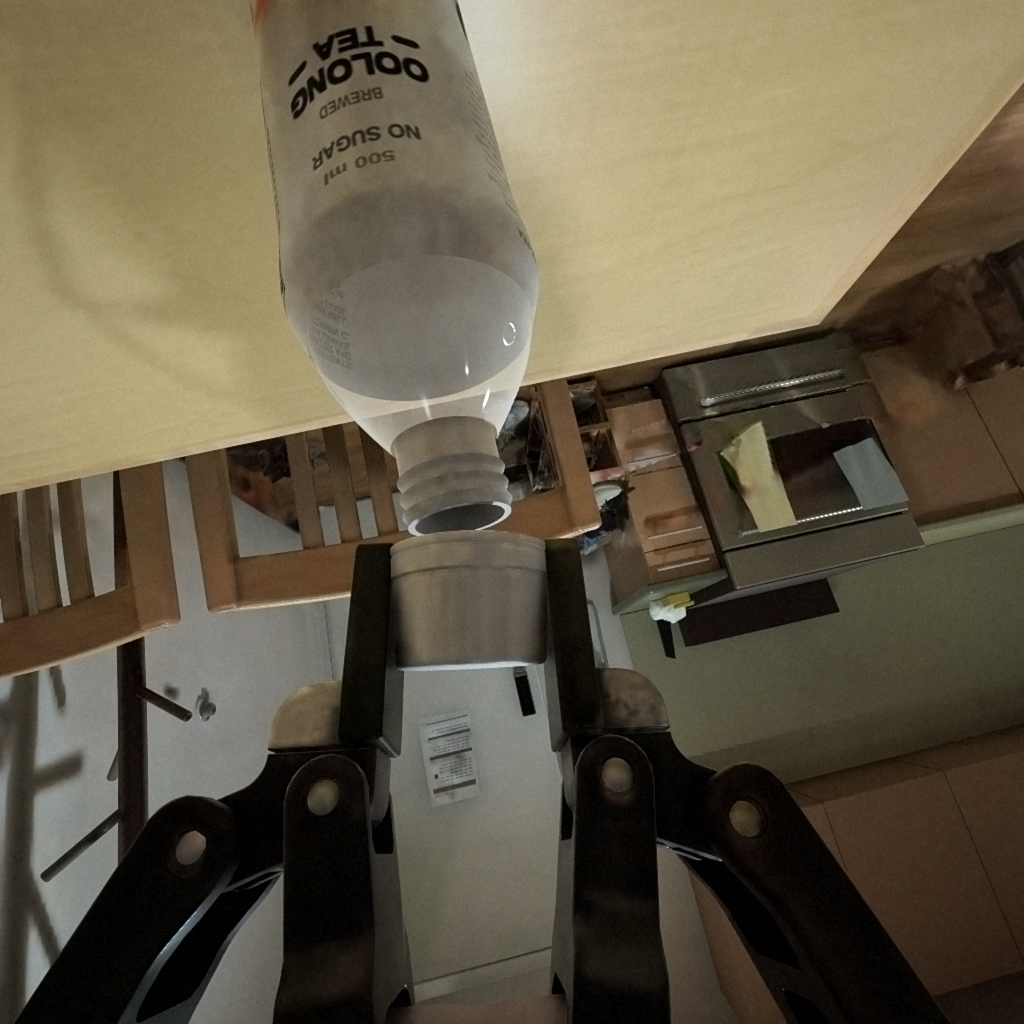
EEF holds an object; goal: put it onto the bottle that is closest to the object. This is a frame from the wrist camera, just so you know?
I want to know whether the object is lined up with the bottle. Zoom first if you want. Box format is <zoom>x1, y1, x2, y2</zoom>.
<zoom>350, 310, 720, 680</zoom>
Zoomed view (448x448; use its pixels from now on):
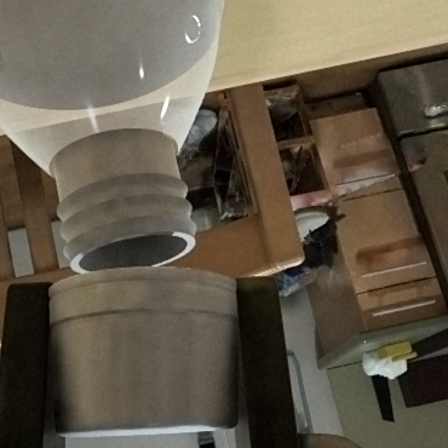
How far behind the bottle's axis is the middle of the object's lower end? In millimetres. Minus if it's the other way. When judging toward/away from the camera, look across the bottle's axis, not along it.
-14.3
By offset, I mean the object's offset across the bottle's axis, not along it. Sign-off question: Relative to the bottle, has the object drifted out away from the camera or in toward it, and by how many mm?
In toward the camera, 14.3 mm
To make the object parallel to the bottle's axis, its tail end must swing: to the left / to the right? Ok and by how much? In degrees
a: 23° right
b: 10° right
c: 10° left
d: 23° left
b
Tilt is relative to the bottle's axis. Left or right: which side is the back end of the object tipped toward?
Left
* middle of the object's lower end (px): (144, 291)
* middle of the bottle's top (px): (133, 255)
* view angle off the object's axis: 76°
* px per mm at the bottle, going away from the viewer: 1.5
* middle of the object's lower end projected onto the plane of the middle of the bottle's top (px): (132, 231)
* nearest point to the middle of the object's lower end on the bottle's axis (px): (144, 309)
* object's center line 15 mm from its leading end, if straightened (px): (162, 378)
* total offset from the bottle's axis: 14.3 mm
